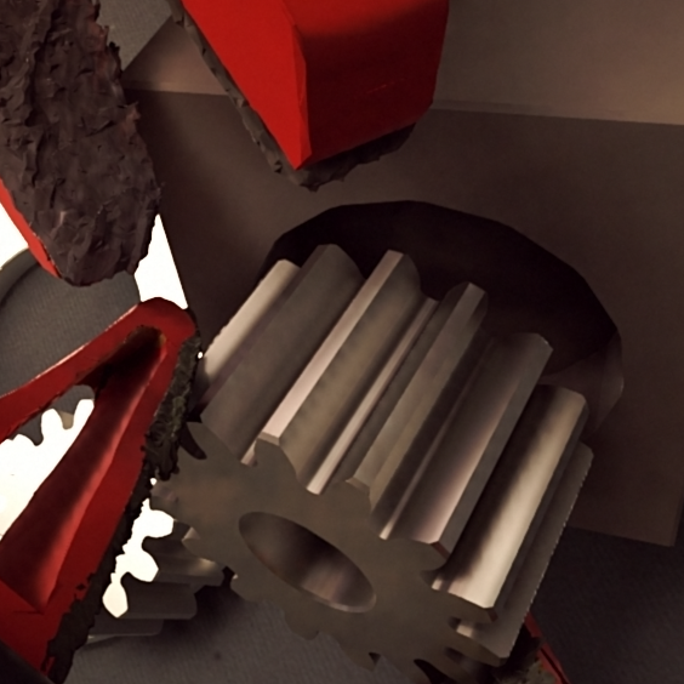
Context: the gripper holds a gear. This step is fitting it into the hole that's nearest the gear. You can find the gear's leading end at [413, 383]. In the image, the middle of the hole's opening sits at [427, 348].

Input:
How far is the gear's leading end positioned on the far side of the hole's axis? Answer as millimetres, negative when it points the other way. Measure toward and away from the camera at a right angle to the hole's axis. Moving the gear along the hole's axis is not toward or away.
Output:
0
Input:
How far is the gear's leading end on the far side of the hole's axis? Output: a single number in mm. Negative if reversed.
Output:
0
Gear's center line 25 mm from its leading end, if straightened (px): [350, 572]
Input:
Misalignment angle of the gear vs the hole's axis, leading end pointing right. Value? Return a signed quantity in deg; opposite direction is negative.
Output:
+10
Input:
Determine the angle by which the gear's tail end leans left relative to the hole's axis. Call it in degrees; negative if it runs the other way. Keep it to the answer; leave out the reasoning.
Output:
+10
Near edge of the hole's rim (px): [473, 212]
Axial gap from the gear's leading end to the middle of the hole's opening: 6 mm
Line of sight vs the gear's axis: 57°
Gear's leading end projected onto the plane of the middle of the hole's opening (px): [425, 345]
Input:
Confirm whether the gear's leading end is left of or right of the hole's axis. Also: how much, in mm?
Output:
0 mm
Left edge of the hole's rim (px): [252, 290]
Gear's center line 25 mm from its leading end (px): [306, 561]
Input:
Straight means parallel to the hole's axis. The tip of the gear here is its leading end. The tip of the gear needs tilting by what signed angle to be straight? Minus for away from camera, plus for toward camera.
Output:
-5°
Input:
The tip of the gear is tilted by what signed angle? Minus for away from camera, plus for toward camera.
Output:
+5°
